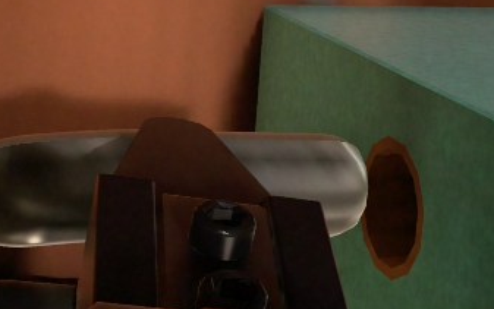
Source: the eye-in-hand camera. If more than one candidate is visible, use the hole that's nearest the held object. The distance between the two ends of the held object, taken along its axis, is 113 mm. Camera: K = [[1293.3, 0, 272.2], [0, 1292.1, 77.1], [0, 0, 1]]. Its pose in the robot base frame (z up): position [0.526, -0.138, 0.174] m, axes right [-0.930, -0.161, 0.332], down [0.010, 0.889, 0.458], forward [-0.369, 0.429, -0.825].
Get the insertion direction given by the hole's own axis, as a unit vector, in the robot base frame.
[-1.00, 0.00, 0.00]
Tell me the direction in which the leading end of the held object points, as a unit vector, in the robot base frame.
[-1.00, 0.06, 0.00]
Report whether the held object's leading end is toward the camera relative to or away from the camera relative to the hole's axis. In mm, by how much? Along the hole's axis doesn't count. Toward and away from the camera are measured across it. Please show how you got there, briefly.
Leading end at (353, 186), hole at (389, 207)
Gap along the axis ≈ 7.1 mm
Pushed straight in, it lands at (405, 183)
Its miss has a component of 17.0 px toward the camera
Scale that way ≈ 3.63 px/mm
Offset = 17.0 / 3.63 = 4.7 mm
Answer: toward, 4.7 mm
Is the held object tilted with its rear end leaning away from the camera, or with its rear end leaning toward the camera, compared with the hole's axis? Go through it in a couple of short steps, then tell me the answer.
If it were straight, the held object would be seen about 65° from end-on
It's seen about 63° from end-on
Its rear end leans 65 - 63 = 2° toward the camera, so its leading end points away from the camera
Answer: toward
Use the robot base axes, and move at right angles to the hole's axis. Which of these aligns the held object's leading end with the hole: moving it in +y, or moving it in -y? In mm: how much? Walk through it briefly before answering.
Move down in the image ≈ 2.9 mm, along [0.00, 0.83, 0.55]
Move away from the camera ≈ 4.7 mm, along [0.00, 0.55, -0.83]
y: 2.9 × 0.83 + 4.7 × 0.55 = 5.0 mm
Answer: +y, 5.0 mm
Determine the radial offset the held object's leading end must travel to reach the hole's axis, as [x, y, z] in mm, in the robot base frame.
[0.0, 5.0, -2.3]
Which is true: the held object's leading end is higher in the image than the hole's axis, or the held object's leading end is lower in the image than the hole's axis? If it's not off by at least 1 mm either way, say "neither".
higher
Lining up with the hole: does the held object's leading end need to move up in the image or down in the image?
down
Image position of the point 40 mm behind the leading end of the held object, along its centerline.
(27, 182)
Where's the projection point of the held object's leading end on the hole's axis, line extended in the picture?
(339, 210)
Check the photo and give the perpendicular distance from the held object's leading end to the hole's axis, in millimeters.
5.5 mm
